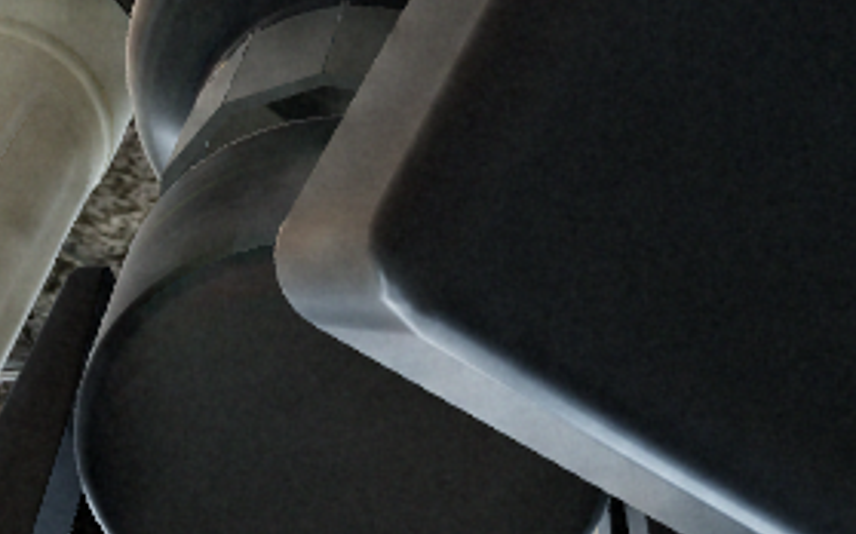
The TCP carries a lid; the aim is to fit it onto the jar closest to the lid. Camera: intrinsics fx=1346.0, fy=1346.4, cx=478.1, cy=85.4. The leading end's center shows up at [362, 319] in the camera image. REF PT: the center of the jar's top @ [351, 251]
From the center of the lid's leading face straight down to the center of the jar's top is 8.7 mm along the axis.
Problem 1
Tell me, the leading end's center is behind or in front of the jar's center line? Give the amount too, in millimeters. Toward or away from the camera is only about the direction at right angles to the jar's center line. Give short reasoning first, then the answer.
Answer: Leading end at [362, 319], jar at [351, 251]
Gap along the axis ≈ 8.7 mm
Pushed straight on, it lands at [371, 267]
Its miss has a component of 11.8 px away from the viewer
Scale that way ≈ 7.93 px/mm
Offset = 11.8 / 7.93 = 1.5 mm
Answer: Behind, 1.5 mm
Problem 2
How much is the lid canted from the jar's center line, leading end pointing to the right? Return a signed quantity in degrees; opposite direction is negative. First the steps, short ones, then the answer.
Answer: Leading end at [362, 319]
20 mm back along its center line: [352, 465]
If it were straight, that would be at [338, 466]
The difference has a component of 13.4 px to the right
At about 11.84 px/mm, that's 13.4 / 11.84 = 1.1 mm
Its tail end leans asin(1.1 / 20) = 3° that way, so its leading end points to the left
Answer: -3
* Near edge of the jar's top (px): [381, 79]
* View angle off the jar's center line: 36°
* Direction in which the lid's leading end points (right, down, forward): [-0.03, -0.46, 0.89]
